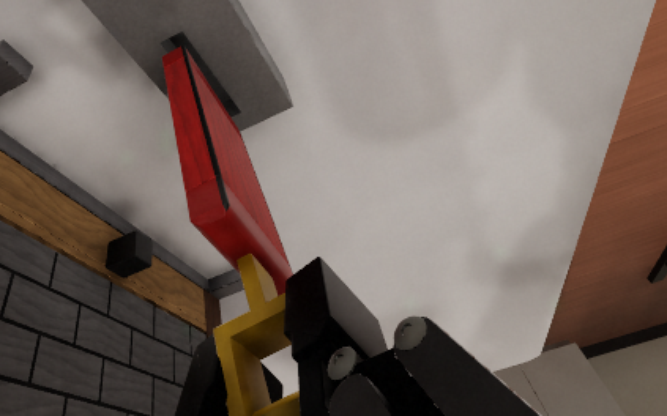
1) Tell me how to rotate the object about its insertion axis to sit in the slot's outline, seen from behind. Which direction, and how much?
Counterclockwise, 3 degrees

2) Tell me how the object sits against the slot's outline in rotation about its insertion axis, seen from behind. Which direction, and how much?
Clockwise, 3 degrees

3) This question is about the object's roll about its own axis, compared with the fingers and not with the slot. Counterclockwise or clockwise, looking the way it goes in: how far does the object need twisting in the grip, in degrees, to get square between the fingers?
counterclockwise, 15 degrees

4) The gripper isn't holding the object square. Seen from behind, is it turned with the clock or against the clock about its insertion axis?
It's turned with the clock.

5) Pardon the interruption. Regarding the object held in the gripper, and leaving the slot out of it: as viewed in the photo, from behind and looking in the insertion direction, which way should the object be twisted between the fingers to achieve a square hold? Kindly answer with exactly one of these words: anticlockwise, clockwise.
anticlockwise

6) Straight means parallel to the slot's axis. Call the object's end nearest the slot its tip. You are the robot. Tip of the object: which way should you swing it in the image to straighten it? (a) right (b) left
a

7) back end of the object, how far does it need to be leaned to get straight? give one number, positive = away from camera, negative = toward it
+5°
